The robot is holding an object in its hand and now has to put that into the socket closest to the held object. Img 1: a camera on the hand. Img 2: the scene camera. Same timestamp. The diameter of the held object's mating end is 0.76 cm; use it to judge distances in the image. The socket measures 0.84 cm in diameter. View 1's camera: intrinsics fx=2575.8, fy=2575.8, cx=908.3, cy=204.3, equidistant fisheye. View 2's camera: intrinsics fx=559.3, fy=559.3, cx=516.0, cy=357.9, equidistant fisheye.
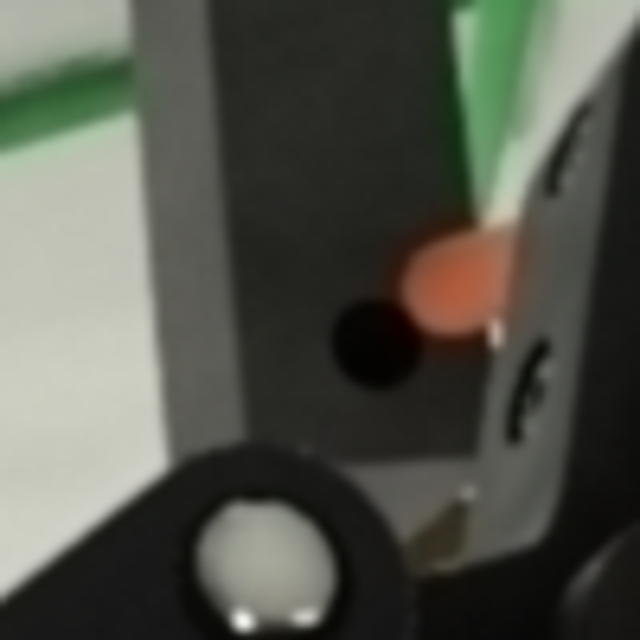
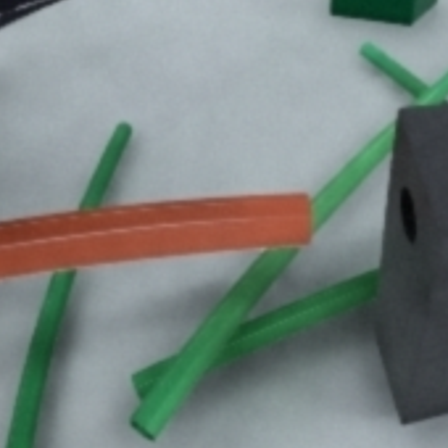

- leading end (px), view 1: (447, 288)
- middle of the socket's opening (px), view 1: (376, 344)
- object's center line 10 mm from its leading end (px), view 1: (480, 278)
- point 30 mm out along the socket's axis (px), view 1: (462, 245)
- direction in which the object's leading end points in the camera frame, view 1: [-0.43, 0.10, 0.90]
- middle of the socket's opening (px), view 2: (408, 215)
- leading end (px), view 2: (306, 219)
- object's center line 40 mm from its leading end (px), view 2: (28, 247)
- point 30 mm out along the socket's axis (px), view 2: (198, 254)
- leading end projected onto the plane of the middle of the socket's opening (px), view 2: (402, 203)
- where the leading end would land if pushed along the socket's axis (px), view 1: (408, 332)
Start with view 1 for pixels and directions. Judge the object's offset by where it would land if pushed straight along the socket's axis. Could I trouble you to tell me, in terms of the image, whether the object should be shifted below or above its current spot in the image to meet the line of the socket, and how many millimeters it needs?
Below, 1.5 mm
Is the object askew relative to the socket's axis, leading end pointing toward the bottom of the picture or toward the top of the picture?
up
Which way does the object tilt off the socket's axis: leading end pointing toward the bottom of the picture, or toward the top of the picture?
up
